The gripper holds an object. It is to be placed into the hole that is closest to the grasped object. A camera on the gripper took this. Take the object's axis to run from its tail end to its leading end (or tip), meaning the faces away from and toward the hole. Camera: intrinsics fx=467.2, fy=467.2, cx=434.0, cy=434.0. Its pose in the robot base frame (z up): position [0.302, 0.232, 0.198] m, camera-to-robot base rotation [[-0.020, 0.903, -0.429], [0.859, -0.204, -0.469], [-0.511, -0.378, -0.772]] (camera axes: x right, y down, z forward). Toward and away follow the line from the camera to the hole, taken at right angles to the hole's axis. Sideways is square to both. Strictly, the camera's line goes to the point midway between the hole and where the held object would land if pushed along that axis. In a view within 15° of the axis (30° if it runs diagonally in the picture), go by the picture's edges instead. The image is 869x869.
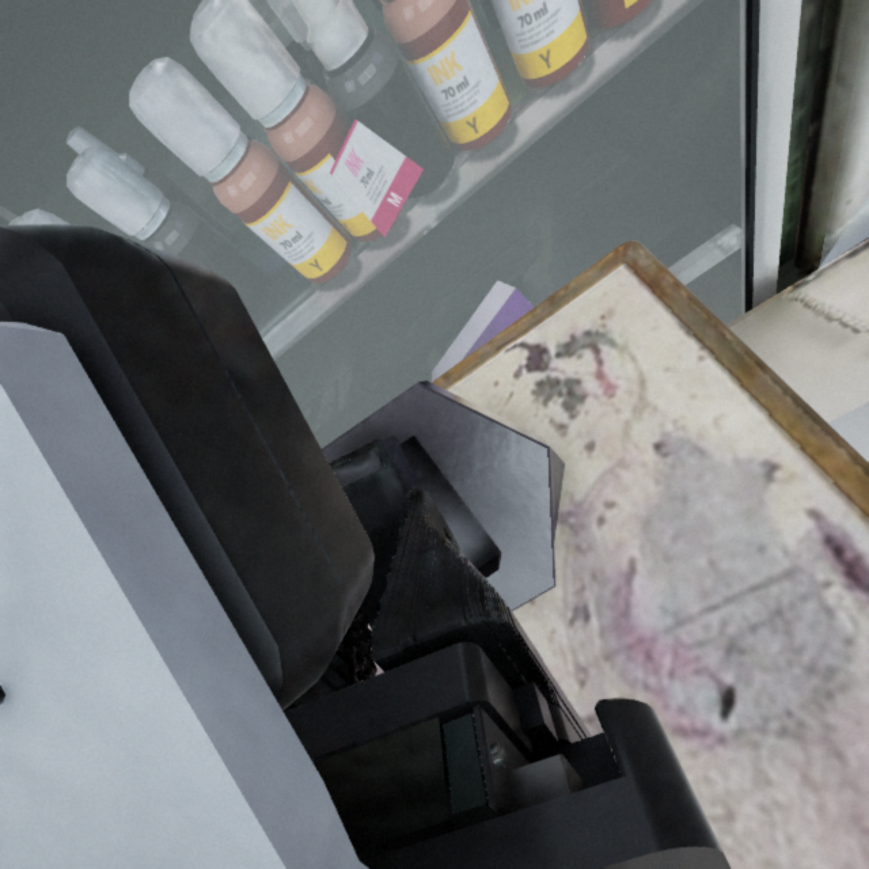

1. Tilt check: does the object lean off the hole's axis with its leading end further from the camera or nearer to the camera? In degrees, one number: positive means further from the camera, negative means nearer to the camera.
2.9

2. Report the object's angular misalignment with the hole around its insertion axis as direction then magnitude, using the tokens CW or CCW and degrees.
CW 8.0

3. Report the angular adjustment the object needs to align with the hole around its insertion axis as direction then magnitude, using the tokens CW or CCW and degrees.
CCW 8.0

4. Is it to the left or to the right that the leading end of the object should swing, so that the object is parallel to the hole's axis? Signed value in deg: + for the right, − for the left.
-4.6

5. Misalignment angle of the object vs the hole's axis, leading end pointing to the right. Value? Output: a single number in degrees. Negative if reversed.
4.6

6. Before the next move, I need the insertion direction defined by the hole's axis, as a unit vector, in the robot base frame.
[-0.55, -0.35, -0.76]

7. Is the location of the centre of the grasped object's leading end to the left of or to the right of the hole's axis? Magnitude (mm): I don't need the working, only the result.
9.7 mm left

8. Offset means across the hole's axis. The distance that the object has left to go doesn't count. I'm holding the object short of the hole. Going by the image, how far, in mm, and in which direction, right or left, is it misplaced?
9.7 mm, left

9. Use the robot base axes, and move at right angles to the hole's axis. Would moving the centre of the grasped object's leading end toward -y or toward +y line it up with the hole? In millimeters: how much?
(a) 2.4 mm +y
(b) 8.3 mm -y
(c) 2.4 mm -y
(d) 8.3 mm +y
d

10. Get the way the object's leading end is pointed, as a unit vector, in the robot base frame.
[-0.48, -0.32, -0.82]
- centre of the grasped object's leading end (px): [397, 525]
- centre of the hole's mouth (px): [428, 523]
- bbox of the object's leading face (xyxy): [326, 435, 461, 614]
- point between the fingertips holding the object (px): [384, 523]
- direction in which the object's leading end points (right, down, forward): [0.16, -0.06, 0.99]
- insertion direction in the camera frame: [0.10, -0.14, 0.99]
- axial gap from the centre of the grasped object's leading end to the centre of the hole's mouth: 8.4 mm
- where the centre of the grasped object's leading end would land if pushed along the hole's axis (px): [401, 517]
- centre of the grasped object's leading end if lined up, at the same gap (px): [425, 531]
